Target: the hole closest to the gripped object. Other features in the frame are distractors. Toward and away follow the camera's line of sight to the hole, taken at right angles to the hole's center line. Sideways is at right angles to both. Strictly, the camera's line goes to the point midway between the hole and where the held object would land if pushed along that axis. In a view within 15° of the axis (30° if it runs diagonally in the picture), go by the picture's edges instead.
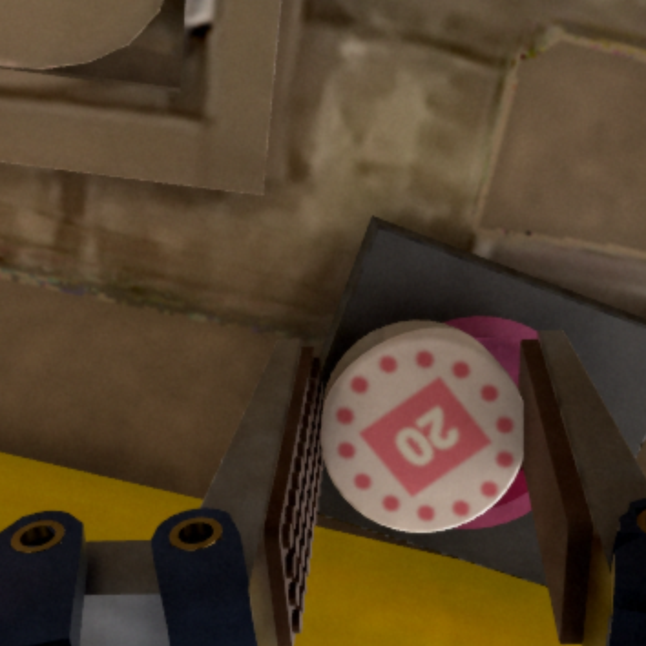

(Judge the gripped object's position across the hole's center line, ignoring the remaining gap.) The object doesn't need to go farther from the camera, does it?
Yes, it does.

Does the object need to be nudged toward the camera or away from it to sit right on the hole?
Away from it

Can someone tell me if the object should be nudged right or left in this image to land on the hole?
It should be nudged right.

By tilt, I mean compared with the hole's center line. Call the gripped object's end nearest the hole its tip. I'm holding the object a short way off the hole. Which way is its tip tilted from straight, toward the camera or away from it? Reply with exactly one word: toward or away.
away

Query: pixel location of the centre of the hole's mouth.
(474, 426)

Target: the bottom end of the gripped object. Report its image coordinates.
(416, 413)

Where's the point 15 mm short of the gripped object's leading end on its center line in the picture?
(424, 436)

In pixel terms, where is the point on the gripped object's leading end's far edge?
(452, 493)

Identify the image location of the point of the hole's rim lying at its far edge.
(507, 503)

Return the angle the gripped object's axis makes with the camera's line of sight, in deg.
16°

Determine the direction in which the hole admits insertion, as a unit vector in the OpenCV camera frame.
[-0.06, -0.31, 0.95]

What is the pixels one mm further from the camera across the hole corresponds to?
4.7

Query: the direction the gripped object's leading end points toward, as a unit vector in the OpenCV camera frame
[-0.04, -0.26, 0.97]

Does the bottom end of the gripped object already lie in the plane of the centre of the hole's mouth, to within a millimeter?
No

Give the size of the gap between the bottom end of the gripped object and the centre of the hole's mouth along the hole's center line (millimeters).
9 mm

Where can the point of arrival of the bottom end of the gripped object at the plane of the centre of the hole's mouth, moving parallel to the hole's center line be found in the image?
(411, 398)

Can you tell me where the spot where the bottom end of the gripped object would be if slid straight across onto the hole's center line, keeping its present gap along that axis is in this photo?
(483, 442)

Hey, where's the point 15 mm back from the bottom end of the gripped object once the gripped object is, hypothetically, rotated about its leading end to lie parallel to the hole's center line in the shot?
(426, 441)
